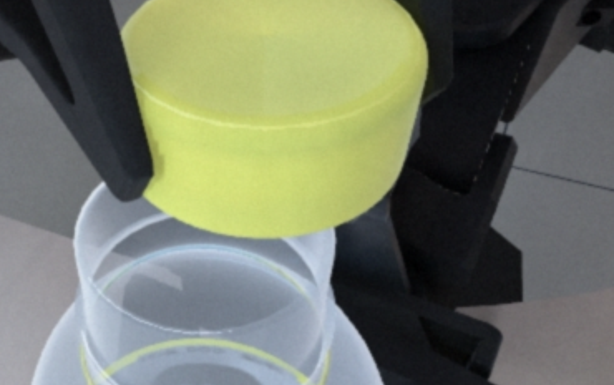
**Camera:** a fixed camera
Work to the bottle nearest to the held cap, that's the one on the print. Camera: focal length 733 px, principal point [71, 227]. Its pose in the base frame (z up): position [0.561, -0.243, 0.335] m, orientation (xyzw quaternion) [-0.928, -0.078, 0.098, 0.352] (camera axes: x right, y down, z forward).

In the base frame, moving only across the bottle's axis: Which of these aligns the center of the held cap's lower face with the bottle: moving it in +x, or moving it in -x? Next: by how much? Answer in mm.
-x, 7 mm

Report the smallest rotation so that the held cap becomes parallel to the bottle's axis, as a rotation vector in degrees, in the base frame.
[2, 0, 0]

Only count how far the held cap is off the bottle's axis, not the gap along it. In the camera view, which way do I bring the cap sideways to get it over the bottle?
To the left

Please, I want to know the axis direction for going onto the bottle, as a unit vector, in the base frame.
[0.00, 0.00, -1.00]

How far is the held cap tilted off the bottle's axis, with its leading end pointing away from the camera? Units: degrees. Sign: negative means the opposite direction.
-2

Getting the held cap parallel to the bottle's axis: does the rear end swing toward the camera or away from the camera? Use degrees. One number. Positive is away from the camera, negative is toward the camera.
-2

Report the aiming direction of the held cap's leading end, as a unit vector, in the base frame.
[0.00, -0.03, -1.00]

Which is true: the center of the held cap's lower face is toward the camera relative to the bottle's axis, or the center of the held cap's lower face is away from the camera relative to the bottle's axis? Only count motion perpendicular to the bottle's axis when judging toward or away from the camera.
away

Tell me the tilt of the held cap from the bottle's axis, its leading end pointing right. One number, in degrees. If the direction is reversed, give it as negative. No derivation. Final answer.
0
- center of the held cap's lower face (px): [256, 140]
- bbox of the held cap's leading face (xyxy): [120, 62, 403, 240]
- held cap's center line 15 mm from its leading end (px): [262, 55]
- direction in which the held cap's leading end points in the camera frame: [0.12, 0.69, 0.71]
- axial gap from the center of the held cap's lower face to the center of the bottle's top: 4 mm
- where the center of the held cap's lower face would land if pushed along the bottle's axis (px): [254, 157]
